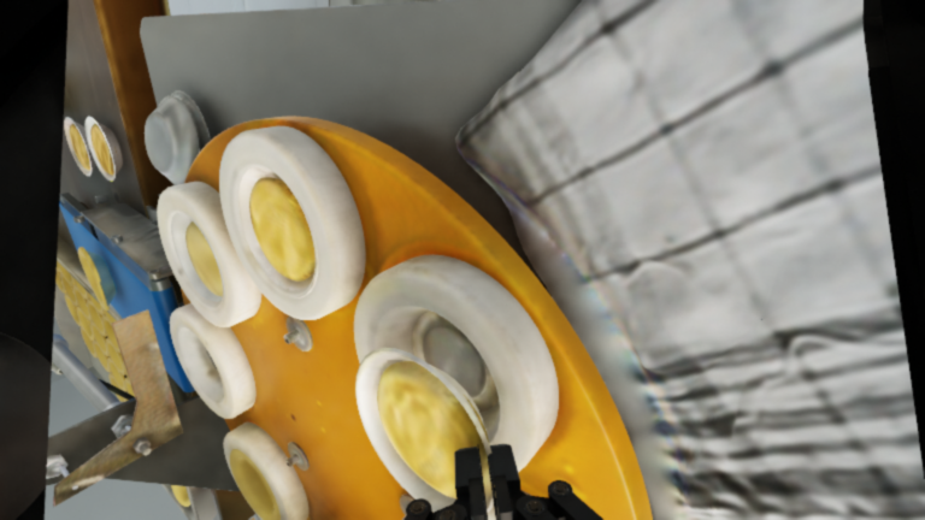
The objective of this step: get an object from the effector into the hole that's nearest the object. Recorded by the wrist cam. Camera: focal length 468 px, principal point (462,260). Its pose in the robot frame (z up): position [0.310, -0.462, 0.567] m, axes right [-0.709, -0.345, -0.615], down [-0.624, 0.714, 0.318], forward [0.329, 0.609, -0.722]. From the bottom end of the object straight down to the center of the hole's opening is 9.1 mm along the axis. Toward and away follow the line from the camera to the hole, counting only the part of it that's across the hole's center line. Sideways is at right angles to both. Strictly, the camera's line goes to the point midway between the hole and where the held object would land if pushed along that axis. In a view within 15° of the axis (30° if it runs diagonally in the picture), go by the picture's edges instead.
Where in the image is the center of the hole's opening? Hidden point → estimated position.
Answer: (432,380)
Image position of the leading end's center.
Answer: (442,415)
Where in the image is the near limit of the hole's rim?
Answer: (473,345)
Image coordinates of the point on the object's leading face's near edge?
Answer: (471,394)
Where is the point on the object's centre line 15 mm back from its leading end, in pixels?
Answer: (416,436)
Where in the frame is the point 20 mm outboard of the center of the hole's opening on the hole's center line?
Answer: (400,405)
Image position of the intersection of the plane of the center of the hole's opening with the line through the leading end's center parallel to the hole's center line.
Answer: (455,404)
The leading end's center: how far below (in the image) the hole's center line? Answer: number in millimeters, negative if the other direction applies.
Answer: 14
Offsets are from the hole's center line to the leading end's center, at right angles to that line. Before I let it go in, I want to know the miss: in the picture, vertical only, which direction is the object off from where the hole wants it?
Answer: Down
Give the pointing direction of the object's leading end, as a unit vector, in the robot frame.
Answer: [-0.02, -0.01, -1.00]
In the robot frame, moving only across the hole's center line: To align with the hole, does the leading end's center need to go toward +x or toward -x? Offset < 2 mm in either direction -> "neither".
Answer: +x
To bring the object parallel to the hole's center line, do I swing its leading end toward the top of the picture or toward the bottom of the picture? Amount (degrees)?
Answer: Up, 0.9 deg
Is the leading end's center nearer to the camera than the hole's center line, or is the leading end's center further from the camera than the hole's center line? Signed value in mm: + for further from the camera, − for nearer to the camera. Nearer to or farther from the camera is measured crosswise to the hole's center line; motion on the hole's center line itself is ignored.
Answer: -3
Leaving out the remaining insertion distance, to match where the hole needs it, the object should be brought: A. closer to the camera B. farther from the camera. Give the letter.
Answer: B
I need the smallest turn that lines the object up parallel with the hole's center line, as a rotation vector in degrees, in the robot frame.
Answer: [0, -1, 0]
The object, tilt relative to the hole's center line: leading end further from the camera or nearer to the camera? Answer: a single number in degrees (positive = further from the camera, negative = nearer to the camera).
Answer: -0.7
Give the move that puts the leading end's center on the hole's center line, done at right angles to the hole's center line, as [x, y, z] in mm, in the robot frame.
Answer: [14.2, 0.3, 0.0]
